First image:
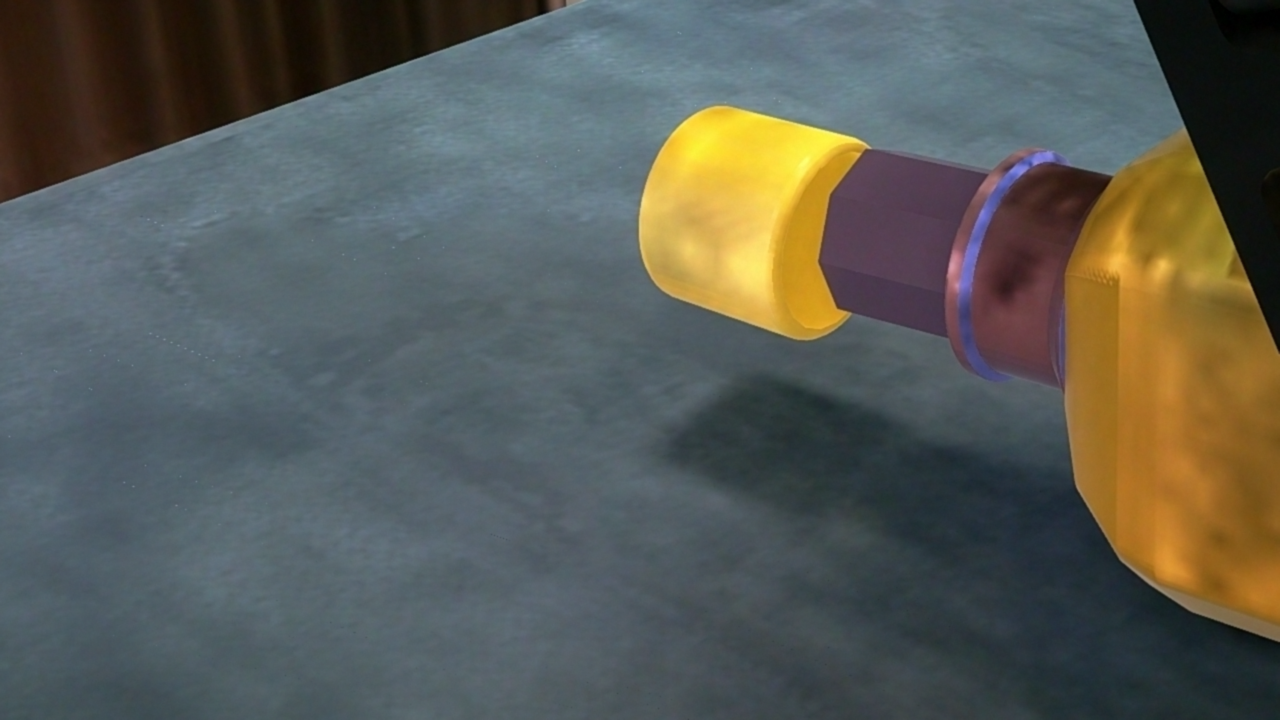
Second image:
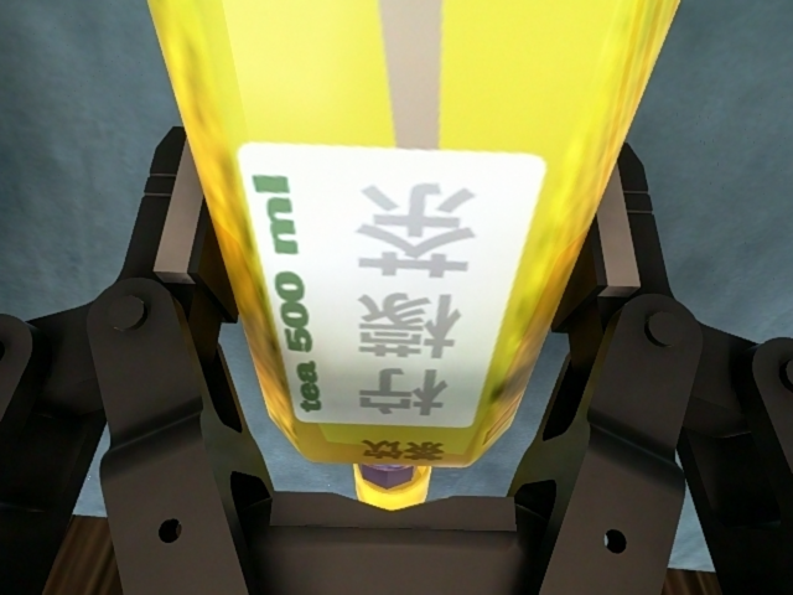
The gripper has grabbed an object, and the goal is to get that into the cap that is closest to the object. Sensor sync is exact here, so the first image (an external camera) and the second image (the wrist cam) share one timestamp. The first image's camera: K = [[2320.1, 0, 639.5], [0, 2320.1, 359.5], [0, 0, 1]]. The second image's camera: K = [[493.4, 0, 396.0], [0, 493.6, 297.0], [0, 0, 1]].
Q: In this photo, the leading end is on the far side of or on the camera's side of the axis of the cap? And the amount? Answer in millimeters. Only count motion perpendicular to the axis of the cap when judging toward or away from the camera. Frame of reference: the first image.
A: Far side, 0.3 mm
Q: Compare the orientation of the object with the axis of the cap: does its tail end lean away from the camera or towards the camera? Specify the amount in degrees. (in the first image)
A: Towards, 2 degrees
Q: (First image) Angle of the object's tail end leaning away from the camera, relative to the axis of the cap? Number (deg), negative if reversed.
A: -2
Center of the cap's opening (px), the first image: x=835, y=241
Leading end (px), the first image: x=869, y=229
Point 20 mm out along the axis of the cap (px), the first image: x=955, y=277
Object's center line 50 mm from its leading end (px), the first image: x=1190, y=311
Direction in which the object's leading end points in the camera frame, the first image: [-0.76, -0.24, 0.61]
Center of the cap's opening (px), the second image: x=392, y=456
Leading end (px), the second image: x=387, y=456
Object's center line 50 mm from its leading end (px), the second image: x=391, y=377
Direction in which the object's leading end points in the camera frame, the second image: [-0.03, 0.69, 0.72]
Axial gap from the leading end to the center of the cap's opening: 4.5 mm
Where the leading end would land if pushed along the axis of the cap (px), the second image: x=387, y=462
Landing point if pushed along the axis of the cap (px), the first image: x=842, y=221
